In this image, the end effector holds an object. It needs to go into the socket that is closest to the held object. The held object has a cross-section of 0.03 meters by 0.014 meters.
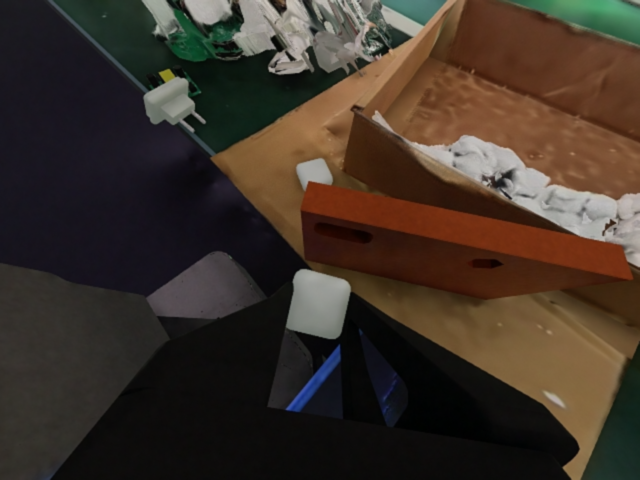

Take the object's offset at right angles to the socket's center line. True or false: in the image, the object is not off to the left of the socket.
False
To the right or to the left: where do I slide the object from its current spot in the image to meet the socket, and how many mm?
To the right, 5 mm
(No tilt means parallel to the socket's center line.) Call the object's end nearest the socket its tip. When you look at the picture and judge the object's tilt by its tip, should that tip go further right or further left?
The tip should go further left.
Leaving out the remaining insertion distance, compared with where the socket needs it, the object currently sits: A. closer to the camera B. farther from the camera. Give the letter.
B
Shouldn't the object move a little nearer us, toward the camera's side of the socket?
Yes
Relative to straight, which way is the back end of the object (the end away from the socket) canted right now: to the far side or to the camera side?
Far side
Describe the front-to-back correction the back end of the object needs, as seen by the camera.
Leaning toward the camera
